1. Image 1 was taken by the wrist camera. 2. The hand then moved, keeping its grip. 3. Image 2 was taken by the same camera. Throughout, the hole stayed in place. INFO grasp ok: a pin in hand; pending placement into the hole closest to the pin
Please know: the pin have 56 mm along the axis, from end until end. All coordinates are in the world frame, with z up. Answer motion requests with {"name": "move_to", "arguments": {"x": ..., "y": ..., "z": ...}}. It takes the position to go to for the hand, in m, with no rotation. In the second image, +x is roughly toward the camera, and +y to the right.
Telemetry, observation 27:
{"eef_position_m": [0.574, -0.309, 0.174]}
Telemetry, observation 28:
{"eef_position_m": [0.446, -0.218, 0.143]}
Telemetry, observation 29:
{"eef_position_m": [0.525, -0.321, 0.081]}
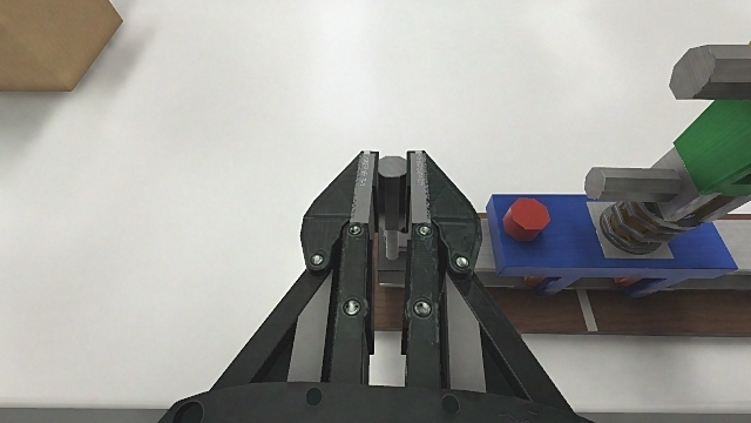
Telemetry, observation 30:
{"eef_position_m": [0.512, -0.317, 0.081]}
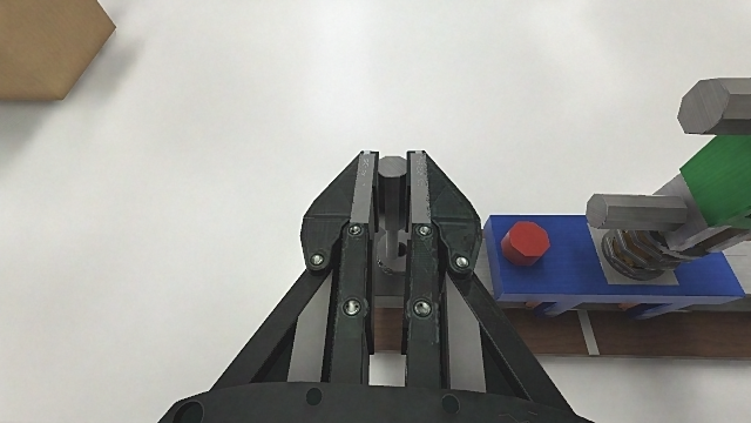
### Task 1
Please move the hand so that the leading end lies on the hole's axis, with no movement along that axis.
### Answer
{"name": "move_to", "arguments": {"x": 0.507, "y": -0.313, "z": 0.081}}
